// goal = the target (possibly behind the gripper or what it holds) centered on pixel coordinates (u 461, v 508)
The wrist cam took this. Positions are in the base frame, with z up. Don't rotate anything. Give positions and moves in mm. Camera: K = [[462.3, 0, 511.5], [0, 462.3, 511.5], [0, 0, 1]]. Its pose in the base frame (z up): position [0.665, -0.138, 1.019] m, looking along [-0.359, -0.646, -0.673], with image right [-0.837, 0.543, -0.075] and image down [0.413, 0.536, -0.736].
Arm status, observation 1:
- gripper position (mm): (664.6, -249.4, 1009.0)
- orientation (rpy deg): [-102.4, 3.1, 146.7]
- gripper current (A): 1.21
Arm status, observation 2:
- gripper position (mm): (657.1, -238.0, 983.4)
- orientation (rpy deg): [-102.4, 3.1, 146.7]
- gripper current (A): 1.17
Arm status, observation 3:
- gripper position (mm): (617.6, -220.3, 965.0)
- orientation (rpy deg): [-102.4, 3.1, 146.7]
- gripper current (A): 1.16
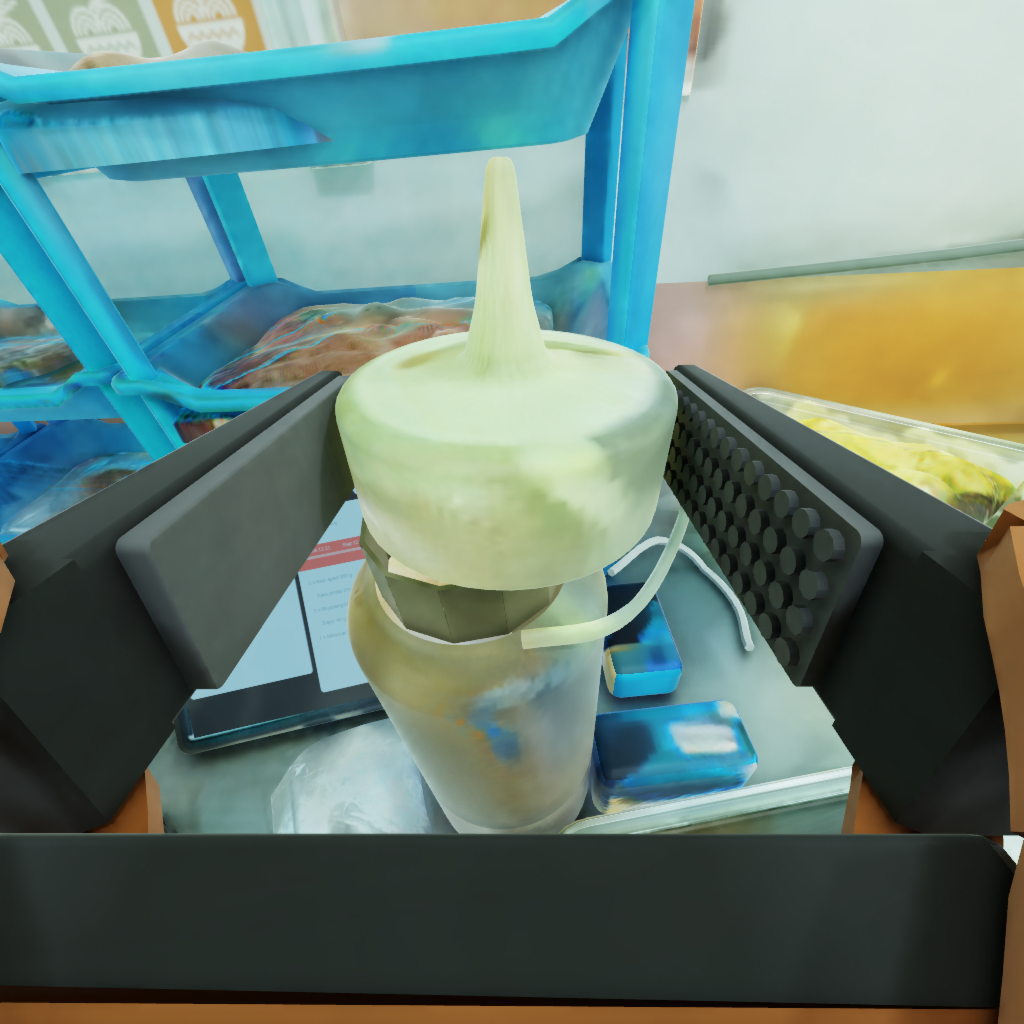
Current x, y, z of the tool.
(617.6, -220.3, 965.0)

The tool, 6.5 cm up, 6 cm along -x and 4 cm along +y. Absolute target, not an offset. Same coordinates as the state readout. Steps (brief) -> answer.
Now at (617.6, -220.3, 965.0)
Move by (-60.0, 40.0, 65.0)
x: 617.6 - 60.0 = 557.6
y: -220.3 + 40.0 = -180.3
z: 965.0 + 65.0 = 1030.0
=> (557.6, -180.3, 1030.0)

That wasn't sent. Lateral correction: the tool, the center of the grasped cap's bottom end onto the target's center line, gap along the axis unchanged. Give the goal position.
(621.7, -242.2, 965.0)
